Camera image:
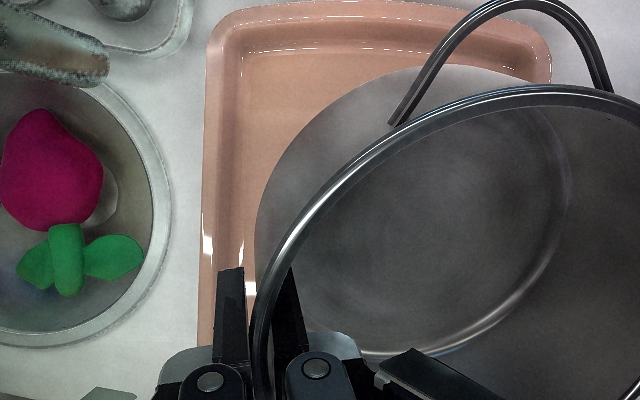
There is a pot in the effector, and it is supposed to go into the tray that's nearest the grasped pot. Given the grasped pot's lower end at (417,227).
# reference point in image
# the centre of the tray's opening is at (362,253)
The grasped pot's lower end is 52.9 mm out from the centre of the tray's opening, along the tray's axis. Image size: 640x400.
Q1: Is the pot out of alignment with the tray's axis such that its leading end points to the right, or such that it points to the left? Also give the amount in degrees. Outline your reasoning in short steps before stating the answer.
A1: Leading end at (417,227)
50 mm back along its center line: (486,318)
If it were straight, that would be at (445,266)
The difference has a component of 46.4 px to the right
At about 3.99 px/mm, that's 46.4 / 3.99 = 11.6 mm
Its tail end leans asin(11.6 / 50) = 13° that way, so its leading end points to the left
So: 13° left
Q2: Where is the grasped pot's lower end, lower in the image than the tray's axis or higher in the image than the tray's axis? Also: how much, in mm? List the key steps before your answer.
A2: Leading end at (417,227), tray at (362,253)
Gap along the axis ≈ 52.9 mm
Pushed straight in, it lands at (400,204)
Its miss has a component of 48.9 px toward the top of the picture
Scale that way ≈ 2.16 px/mm
Offset = 48.9 / 2.16 = 22.6 mm
So: 22.6 mm higher
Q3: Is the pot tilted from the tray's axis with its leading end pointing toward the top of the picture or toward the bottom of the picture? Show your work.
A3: Leading end at (417,227)
50 mm back along its center line: (486,318)
If it were straight, that would be at (445,266)
The difference has a component of 56.3 px toward the bottom of the picture
At about 3.8 px/mm, that's 56.3 / 3.8 = 14.8 mm
Its tail end leans asin(14.8 / 50) = 17° that way, so its leading end points toward the top of the picture
So: Up
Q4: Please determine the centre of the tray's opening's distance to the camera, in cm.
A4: 23.3 cm
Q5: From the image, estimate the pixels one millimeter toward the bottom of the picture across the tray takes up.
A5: 2.1
